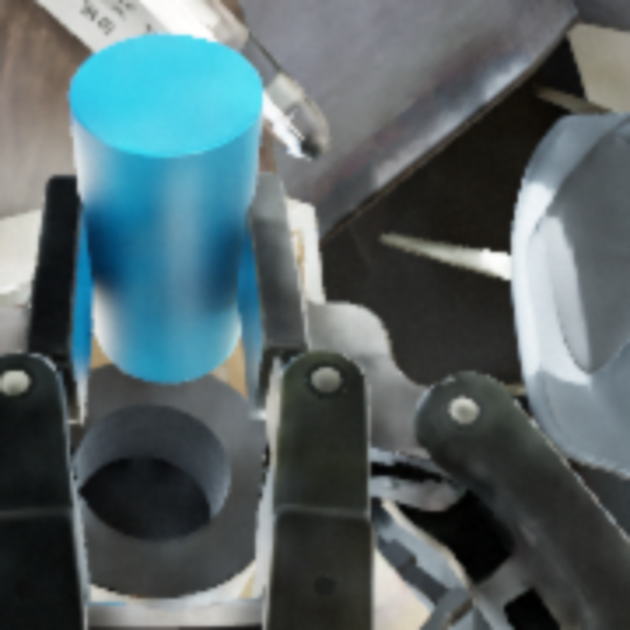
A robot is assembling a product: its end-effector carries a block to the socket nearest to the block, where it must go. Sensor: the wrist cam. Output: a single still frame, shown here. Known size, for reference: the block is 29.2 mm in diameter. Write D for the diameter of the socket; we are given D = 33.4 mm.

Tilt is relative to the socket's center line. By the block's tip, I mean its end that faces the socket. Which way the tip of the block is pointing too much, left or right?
It points too much to the right.
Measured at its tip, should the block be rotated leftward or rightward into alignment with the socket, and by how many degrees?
Leftward, 6°
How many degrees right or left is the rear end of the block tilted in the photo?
6° left.
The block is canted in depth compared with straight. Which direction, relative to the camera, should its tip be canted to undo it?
Toward the camera
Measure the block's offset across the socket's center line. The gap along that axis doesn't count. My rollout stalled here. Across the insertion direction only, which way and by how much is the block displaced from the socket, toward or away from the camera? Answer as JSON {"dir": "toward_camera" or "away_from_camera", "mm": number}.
{"dir": "away_from_camera", "mm": 18}
